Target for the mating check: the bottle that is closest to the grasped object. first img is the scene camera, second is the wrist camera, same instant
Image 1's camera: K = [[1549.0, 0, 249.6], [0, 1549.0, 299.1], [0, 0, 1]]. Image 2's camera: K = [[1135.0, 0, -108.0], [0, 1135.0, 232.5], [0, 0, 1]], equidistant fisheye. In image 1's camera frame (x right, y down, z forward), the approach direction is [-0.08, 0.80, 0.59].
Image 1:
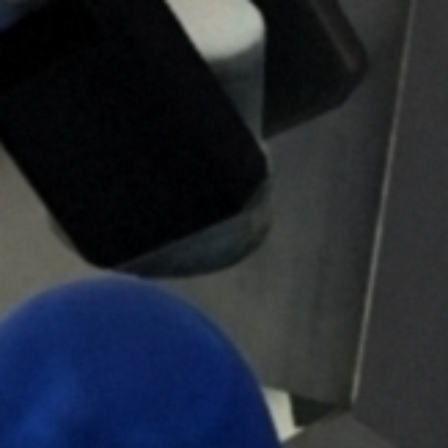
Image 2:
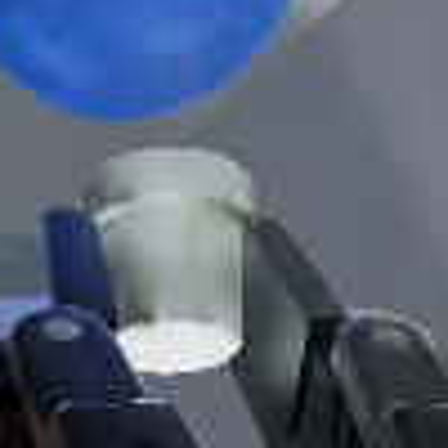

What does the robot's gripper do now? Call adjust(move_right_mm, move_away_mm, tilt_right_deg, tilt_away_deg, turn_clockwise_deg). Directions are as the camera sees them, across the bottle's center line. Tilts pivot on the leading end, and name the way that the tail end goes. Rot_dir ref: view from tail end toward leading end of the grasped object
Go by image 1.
adjust(-4.1, -0.7, -1, 1, 0)
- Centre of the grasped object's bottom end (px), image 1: (159, 213)
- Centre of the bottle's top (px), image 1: (118, 320)
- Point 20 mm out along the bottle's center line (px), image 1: (123, 175)
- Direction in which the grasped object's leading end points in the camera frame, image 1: [-0.09, 0.79, 0.60]
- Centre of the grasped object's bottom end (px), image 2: (165, 191)
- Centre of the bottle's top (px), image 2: (147, 94)
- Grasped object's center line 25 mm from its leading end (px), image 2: (172, 351)
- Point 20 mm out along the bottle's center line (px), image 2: (155, 210)
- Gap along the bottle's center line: 14.8 mm
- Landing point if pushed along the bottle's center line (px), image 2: (159, 107)
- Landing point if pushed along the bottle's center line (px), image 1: (153, 318)
